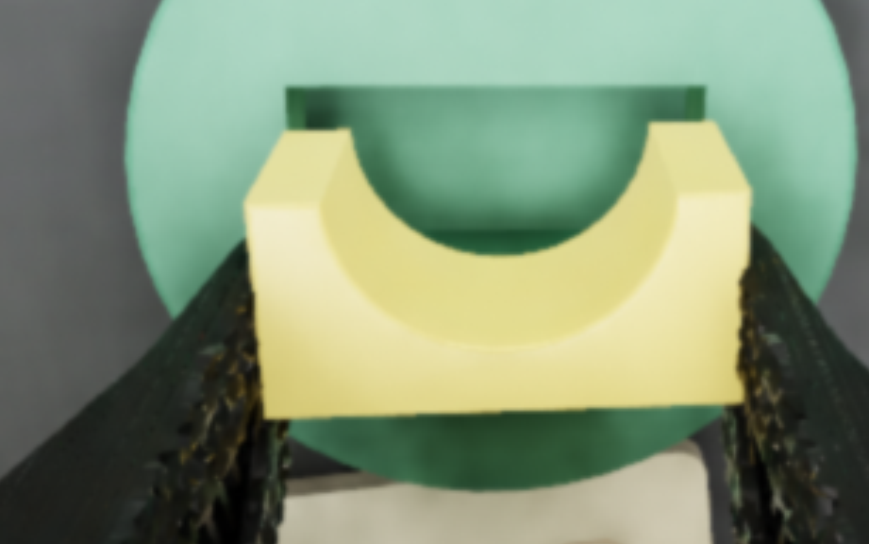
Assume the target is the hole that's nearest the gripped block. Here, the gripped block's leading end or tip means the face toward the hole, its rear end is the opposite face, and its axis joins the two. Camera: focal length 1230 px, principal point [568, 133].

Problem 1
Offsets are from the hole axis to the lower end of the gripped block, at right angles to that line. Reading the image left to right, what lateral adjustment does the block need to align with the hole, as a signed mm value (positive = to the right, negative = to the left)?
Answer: -1 mm
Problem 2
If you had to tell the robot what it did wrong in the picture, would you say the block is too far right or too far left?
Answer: I'd say it's too far right.
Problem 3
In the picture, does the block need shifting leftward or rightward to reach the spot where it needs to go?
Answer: It needs shifting leftward.
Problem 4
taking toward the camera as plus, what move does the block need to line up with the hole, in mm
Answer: +2 mm
